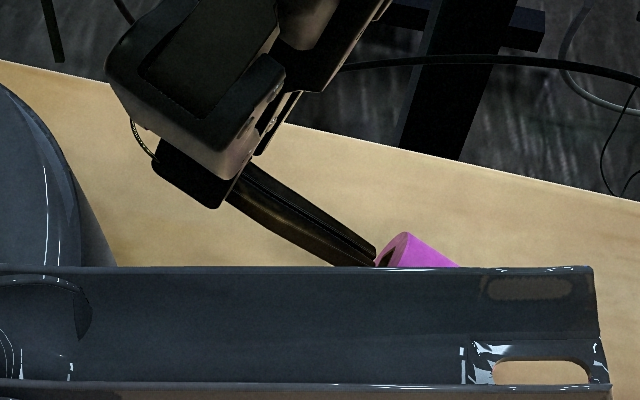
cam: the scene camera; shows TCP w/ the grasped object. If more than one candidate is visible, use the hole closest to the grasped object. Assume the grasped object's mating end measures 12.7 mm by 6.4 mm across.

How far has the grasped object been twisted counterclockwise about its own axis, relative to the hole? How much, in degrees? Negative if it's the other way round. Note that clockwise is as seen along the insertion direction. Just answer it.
19
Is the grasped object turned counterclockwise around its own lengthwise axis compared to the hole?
Yes
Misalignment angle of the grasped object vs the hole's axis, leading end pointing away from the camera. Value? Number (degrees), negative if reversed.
1
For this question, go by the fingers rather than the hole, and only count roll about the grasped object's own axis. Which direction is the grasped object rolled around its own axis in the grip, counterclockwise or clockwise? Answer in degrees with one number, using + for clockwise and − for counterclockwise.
-14
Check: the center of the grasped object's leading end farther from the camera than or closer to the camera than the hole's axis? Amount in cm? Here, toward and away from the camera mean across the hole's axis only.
0.2 cm farther
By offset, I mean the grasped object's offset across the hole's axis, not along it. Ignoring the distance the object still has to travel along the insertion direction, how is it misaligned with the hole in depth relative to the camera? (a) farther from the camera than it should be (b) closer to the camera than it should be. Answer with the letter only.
a
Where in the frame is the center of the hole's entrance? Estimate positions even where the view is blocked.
(379, 273)
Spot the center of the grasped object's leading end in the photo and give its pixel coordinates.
(371, 267)
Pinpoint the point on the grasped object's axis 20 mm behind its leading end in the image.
(314, 228)
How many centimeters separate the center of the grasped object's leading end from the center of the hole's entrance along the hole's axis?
0.2 cm
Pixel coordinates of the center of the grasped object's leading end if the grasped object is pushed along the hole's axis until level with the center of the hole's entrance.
(377, 271)
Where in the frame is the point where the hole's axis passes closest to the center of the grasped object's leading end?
(372, 269)
